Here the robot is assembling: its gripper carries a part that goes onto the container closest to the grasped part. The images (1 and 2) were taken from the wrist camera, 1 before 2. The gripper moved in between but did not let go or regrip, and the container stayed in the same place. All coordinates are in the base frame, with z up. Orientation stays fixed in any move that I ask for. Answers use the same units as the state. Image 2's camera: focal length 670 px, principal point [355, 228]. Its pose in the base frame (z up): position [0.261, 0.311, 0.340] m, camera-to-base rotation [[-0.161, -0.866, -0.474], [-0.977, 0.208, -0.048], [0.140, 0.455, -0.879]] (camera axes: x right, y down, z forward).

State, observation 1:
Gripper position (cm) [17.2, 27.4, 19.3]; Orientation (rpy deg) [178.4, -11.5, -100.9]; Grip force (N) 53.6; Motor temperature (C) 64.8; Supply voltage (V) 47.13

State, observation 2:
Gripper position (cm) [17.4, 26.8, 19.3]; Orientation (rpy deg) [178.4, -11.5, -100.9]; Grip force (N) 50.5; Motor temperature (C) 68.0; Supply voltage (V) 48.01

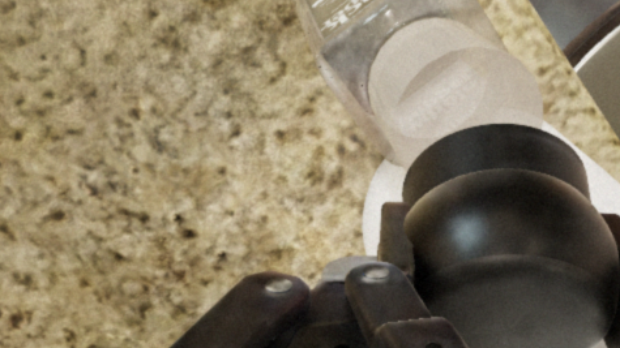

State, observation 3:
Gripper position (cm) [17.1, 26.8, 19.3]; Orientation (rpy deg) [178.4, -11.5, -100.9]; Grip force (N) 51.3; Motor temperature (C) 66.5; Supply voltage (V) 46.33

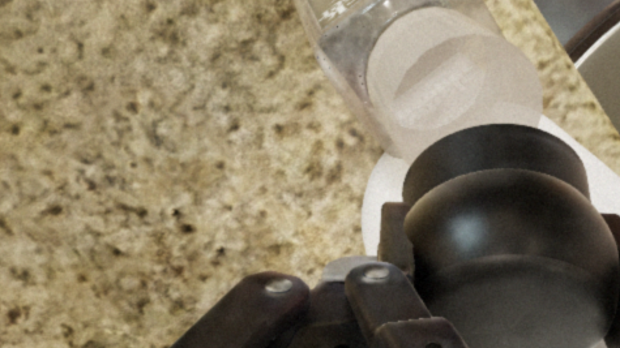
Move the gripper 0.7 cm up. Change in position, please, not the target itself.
[0.0, 0.0, 0.7]
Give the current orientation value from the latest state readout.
[178.4, -11.5, -100.9]
